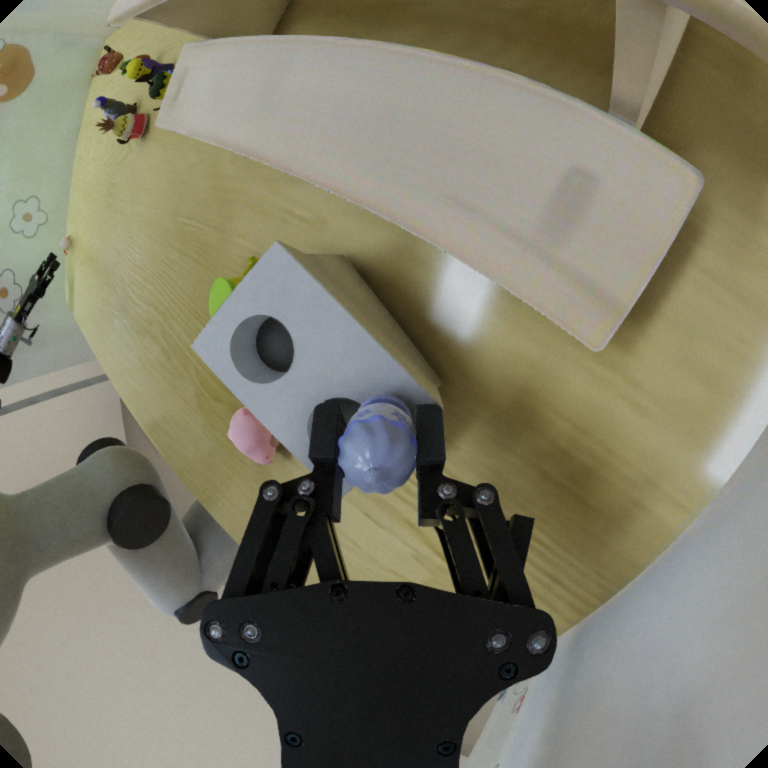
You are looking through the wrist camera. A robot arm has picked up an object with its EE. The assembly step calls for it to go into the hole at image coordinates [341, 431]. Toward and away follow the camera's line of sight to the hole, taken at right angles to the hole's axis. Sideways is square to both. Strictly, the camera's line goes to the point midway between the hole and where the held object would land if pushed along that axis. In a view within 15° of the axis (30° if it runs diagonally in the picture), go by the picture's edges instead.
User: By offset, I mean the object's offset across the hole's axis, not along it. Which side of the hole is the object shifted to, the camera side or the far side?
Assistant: The camera side, 11.6 mm.

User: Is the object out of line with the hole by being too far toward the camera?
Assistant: Yes

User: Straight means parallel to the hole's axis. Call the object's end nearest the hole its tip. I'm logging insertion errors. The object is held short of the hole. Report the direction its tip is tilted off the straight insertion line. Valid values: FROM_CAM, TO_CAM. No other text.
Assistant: TO_CAM

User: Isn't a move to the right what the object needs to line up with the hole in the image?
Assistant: No

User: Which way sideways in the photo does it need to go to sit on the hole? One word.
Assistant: left

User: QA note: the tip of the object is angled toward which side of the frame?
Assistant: Left

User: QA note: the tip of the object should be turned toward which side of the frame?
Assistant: Right
